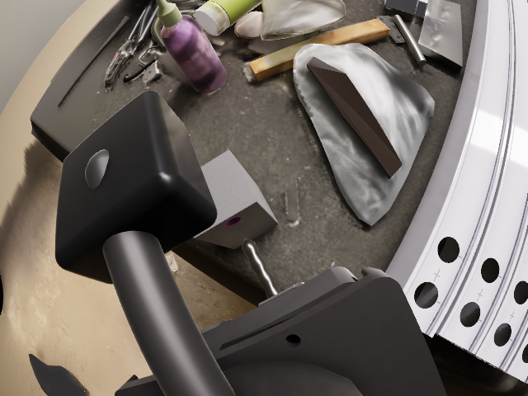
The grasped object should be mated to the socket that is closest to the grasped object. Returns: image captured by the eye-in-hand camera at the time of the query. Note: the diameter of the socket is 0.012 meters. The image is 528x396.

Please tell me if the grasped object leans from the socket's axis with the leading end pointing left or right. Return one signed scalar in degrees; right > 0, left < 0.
0
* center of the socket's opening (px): (233, 221)
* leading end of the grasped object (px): (244, 237)
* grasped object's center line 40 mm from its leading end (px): (271, 290)
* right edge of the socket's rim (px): (241, 217)
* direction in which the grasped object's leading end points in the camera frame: [-0.46, -0.81, 0.36]
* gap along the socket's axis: 14 mm
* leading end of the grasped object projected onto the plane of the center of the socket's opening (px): (235, 220)
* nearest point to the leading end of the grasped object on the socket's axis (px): (242, 238)
